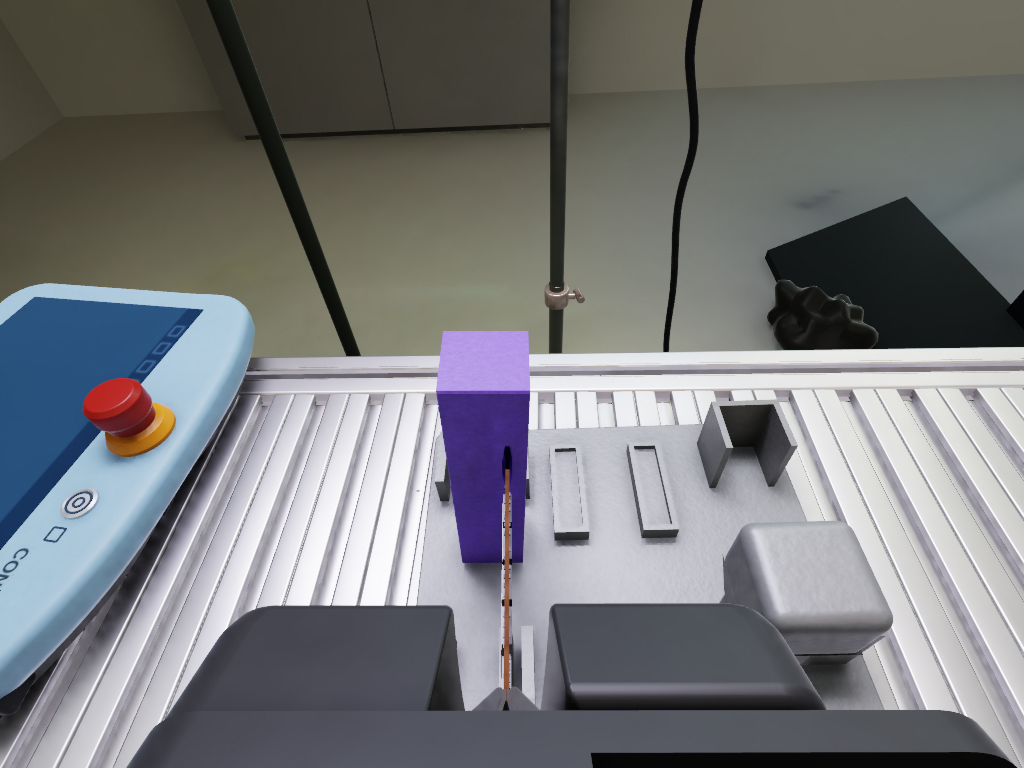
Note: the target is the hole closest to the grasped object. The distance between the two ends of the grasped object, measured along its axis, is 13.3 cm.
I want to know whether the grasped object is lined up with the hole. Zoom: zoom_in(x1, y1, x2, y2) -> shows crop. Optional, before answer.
zoom_in(250, 290, 700, 740)
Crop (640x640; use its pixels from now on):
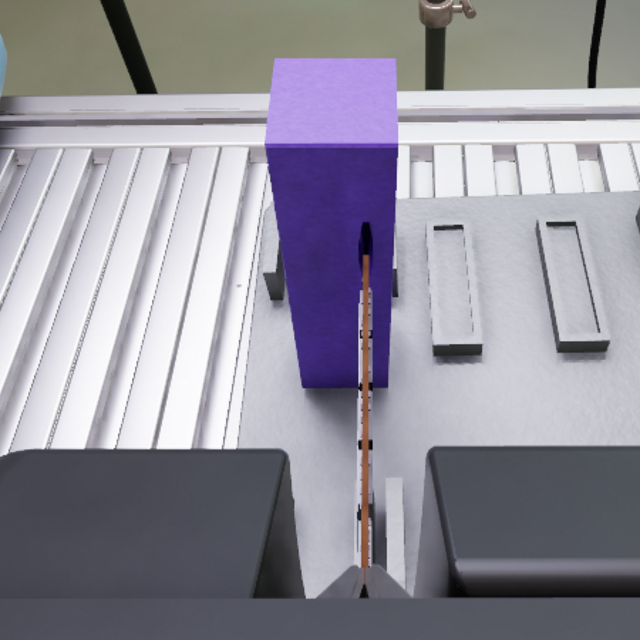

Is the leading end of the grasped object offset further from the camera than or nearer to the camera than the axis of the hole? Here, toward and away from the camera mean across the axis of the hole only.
nearer

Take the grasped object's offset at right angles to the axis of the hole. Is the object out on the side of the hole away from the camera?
No

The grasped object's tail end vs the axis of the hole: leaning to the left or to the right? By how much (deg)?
left, 0.1 degrees

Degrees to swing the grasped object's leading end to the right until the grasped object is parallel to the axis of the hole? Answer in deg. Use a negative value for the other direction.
-0.1

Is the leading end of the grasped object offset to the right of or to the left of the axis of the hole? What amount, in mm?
right, 0.2 mm
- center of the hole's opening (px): (365, 254)
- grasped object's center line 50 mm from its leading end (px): (365, 480)
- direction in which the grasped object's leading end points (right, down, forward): [0.00, -0.74, 0.68]
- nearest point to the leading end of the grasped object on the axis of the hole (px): (365, 294)
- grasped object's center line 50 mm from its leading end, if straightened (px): (365, 481)
